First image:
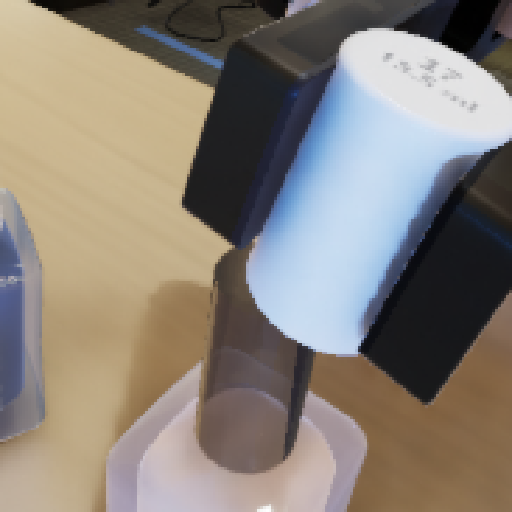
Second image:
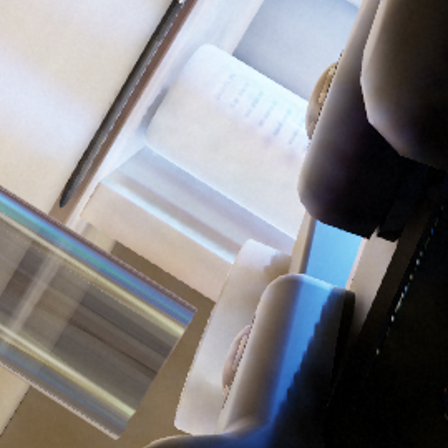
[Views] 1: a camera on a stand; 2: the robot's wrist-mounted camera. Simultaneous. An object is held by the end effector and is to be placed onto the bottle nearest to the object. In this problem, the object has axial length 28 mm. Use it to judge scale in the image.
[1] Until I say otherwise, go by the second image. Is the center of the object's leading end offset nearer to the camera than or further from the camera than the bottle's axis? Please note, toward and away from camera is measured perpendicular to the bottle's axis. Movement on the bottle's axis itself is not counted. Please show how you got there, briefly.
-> The second image: leading end at (212, 331), bottle at (158, 374)
The first image: leading end at (322, 288), bottle at (272, 277)
Let g be the gap along the axis, d the offset away from the second image's camera, and s the offset downward in the second image
s ≈ -5.5 mm
In the second image it looks 2.1 mm out along the axis: 1.0 g - 0.01 d = 2.1
In the first image it looks 5.5 mm across the axis (right is positive): -0.79 d - 0.62 s = 5.5
Solving: g = 2.1 mm, d = -2.6 mm
So: Nearer
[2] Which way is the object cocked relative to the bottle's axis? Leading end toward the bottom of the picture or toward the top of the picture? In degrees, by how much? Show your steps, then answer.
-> Leading end at (212, 331)
10 mm back along its center line: (320, 375)
If it were straight, that would be at (311, 394)
The difference has a component of 20.5 px toward the top of the picture
At about 11.84 px/mm, that's 20.5 / 11.84 = 1.7 mm
Its back end leans asin(1.7 / 10) = 10° that way, so its leading end points toward the bottom of the picture
So: Down, 10 degrees
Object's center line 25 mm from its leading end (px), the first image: (420, 99)
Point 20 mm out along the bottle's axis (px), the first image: (299, 121)
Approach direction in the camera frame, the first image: [-0.14, 0.87, 0.48]
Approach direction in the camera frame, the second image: [-0.85, -0.52, 0.06]
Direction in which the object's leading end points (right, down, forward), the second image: [-0.93, -0.35, 0.13]
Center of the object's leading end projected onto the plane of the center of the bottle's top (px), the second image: (192, 319)
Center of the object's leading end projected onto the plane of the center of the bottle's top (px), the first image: (319, 302)
